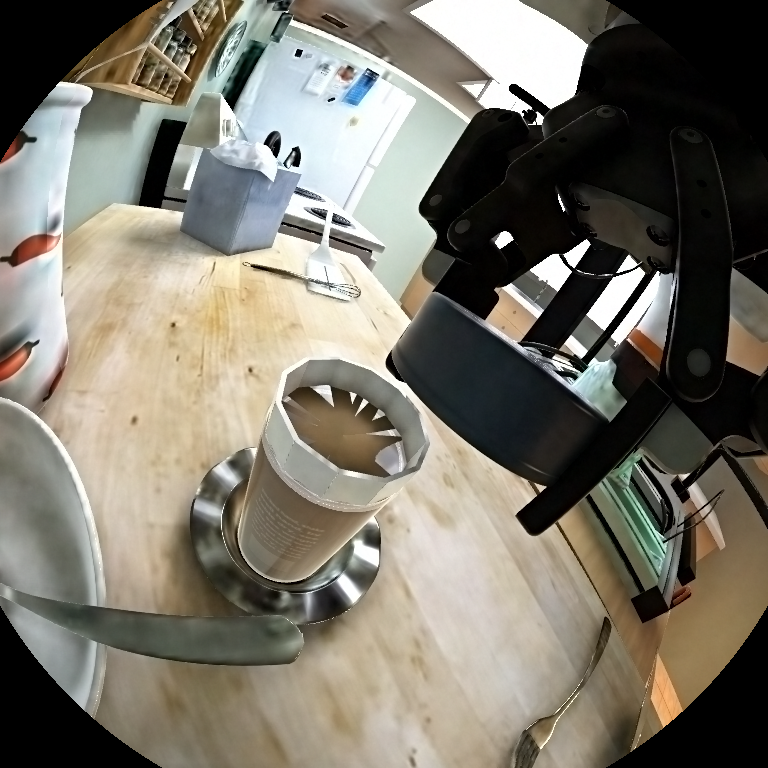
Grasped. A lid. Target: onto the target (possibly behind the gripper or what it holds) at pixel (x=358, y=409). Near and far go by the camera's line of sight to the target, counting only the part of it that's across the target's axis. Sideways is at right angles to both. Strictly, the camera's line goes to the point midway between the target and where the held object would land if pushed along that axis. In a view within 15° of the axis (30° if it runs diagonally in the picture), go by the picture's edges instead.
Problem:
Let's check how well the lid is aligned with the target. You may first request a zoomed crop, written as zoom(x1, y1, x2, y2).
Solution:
zoom(170, 250, 630, 710)
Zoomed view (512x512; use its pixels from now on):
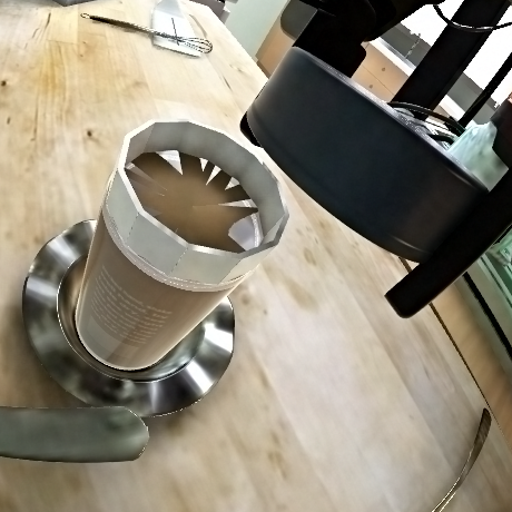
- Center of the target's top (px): [209, 177]
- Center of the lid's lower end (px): [351, 175]
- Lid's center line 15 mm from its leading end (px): [392, 117]
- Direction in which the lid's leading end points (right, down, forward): [-0.49, 0.79, 0.36]
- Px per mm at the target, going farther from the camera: 2.6
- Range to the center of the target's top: 8.3 cm
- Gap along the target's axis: 22.0 mm
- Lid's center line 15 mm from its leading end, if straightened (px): [396, 122]
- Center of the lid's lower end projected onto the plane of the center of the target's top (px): [295, 235]
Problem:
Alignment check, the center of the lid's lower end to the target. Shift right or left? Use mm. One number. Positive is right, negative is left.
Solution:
-25.3
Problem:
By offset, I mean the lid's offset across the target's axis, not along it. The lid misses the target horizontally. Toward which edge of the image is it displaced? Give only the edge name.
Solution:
right
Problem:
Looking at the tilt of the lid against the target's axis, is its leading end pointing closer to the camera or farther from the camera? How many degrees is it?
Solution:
Closer, 10 degrees
